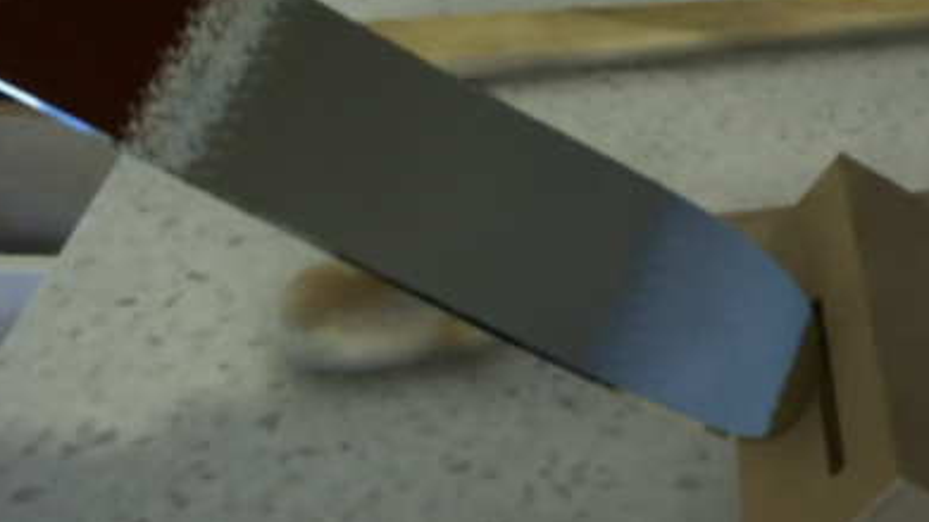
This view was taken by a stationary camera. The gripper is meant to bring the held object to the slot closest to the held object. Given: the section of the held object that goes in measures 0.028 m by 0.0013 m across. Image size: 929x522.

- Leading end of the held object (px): (819, 373)
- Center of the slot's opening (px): (824, 380)
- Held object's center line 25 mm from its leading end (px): (640, 286)
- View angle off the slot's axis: 62°
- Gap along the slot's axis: 0 mm
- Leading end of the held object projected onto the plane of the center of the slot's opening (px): (820, 374)
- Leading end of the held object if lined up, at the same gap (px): (823, 379)

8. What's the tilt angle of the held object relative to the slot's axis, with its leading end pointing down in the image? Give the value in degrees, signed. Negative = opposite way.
0

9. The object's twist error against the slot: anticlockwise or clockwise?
The twist error is clockwise.

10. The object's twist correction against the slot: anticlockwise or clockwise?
The twist correction is anticlockwise.

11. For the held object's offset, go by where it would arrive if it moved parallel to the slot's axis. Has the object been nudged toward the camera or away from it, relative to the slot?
Away from it
